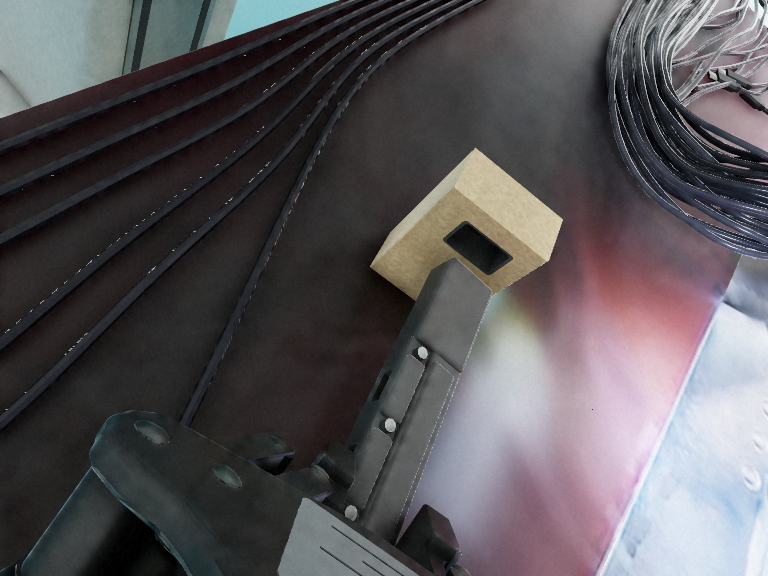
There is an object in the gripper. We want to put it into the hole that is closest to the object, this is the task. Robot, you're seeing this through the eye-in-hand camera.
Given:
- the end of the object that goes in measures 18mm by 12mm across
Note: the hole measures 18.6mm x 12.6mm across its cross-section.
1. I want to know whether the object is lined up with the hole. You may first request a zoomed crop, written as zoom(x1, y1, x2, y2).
zoom(320, 170, 600, 450)
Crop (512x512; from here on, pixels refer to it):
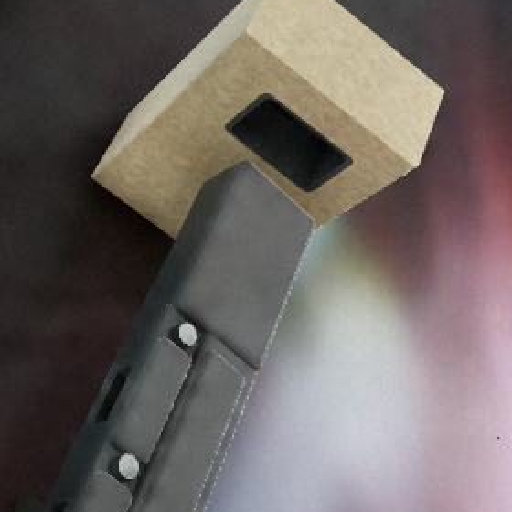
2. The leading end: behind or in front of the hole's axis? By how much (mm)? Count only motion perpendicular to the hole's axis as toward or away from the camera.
In front, 0.8 mm
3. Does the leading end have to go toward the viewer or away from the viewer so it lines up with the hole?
Away
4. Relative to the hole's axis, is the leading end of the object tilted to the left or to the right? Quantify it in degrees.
Left, 1°
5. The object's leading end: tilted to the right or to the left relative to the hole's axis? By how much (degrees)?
Left, 1°
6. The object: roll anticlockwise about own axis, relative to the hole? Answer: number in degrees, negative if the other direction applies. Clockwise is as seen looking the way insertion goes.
-7
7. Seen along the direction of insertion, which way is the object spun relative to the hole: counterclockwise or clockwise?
It's spun clockwise.
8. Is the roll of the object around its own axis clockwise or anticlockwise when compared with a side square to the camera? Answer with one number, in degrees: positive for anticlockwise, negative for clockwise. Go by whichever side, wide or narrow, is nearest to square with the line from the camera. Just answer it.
-28
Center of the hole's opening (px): (287, 144)
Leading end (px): (260, 200)
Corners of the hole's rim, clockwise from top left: (229, 129), (268, 96), (348, 159), (305, 188)
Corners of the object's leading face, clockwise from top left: (202, 179), (246, 153), (320, 221), (273, 243)
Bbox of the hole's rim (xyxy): [229, 96, 348, 188]
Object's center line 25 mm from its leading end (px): (213, 309)
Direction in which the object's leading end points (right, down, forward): [0.38, -0.70, 0.60]
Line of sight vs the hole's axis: 47°
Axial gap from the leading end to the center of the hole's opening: 15.3 mm
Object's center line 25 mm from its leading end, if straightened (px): (210, 309)
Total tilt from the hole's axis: 1°
